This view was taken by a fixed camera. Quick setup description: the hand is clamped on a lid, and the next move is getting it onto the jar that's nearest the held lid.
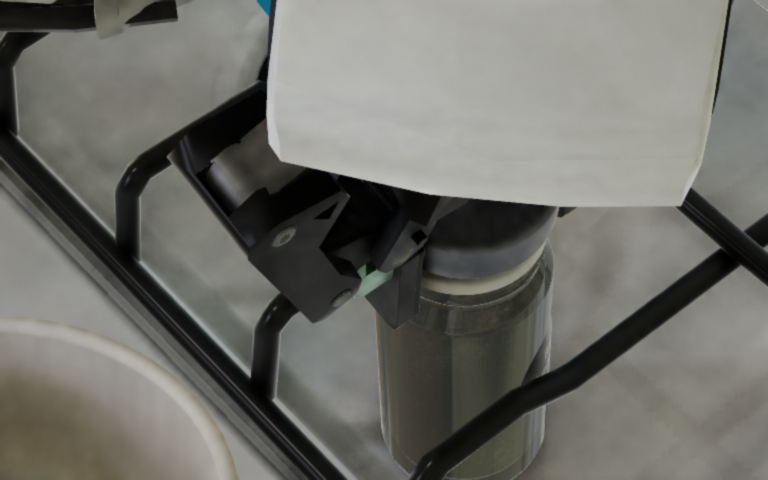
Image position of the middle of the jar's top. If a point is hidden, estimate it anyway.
(462, 211)

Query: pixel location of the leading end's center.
(463, 193)

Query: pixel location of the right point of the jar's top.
(549, 210)

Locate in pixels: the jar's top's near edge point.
(463, 282)

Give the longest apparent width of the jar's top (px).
169

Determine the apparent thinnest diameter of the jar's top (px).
135

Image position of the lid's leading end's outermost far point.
(464, 110)

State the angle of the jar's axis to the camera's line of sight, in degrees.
37

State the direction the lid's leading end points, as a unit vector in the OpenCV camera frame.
[-0.04, 0.45, 0.89]

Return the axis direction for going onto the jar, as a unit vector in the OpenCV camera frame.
[0.03, 0.59, 0.81]

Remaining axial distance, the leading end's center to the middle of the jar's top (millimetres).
6 mm

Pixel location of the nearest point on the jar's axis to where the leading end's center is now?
(462, 195)

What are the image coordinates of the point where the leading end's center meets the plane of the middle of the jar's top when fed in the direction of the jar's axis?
(463, 210)

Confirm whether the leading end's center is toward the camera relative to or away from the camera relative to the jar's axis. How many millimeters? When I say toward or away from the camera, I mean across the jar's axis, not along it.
0 mm

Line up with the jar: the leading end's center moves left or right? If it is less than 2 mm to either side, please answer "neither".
neither

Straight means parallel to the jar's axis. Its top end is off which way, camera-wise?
Toward the camera.

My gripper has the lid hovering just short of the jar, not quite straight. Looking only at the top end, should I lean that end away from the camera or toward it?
Away from the camera.

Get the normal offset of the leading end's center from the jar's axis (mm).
0

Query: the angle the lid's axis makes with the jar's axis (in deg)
10
